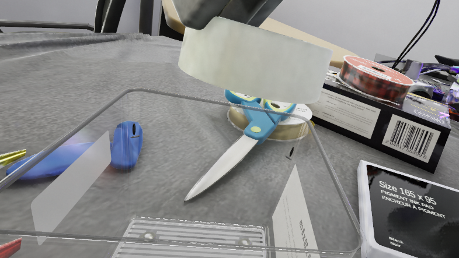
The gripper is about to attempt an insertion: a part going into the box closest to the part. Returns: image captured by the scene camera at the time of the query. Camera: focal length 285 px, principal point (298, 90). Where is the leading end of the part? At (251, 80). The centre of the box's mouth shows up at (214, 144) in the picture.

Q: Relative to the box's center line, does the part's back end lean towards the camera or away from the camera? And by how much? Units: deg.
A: Away, 5.7 degrees

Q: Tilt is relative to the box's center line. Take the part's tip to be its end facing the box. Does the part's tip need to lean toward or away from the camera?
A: It needs to lean away from the camera.
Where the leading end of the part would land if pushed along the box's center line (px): (237, 147)
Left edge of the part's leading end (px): (179, 62)
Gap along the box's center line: 29 mm
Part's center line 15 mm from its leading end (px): (261, 42)

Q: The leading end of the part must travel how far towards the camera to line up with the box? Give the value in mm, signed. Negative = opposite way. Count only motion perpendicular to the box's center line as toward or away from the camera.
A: +1
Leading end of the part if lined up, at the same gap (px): (227, 76)
